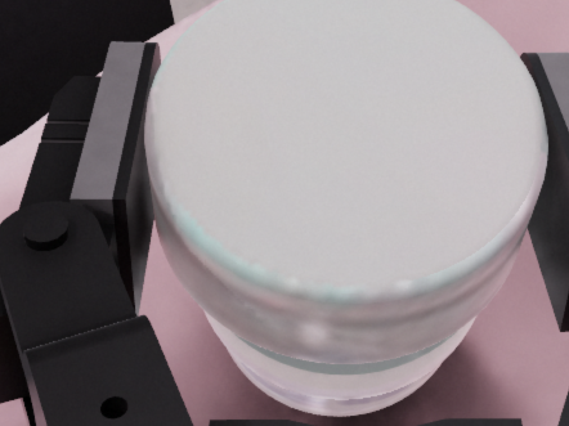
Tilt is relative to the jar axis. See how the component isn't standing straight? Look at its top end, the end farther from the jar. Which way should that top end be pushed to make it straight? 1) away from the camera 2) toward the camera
2
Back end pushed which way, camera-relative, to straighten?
Toward the camera.
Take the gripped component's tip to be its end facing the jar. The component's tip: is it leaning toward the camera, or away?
toward
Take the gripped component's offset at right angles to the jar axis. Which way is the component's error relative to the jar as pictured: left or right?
Left
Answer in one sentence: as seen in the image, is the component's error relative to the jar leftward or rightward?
Its error is leftward.
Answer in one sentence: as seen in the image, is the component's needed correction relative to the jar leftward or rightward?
Its needed correction is rightward.
